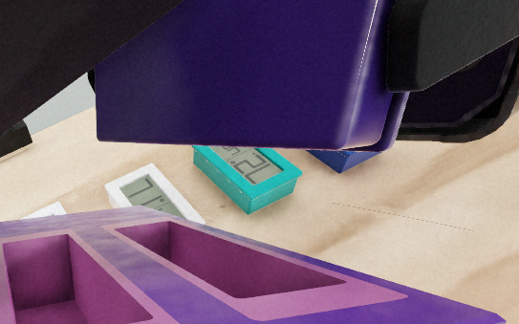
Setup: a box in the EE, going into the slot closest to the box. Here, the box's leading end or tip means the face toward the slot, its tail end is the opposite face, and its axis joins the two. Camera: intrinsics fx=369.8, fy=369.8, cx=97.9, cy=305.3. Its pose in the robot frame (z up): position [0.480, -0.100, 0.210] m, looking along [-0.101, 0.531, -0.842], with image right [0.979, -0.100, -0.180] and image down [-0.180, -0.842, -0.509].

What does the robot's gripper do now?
Tilt the box's tail end 3.3 degrees left and 3.1 degrees farther from the camera, pivoting on its leading end. Roll it 20.2 degrees clockwise, as seen from its tail end. Shift the box 2.4 mm left and 2.3 mm closer to the camera. Then slide it straight in.
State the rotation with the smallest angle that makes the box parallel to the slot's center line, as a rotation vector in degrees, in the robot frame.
[-4, -2, 2]
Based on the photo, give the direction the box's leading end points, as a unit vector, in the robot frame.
[-0.17, -0.52, -0.84]
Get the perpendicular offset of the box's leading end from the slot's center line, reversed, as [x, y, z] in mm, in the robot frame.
[-2.8, -1.2, 1.3]
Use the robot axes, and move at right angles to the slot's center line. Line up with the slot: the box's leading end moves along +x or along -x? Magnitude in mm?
-x, 2.8 mm
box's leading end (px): (207,148)
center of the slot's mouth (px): (192,246)
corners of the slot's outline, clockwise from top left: (111,228), (169,220), (349,282), (242,302)
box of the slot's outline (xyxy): [111, 220, 349, 302]
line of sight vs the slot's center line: 75.8 degrees
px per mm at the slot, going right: 4.9
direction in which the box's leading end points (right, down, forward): [0.03, 0.89, 0.45]
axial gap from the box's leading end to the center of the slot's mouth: 19.1 mm
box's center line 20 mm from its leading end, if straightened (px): (211,25)
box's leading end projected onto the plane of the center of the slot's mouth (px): (204,243)
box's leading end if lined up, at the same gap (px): (194,149)
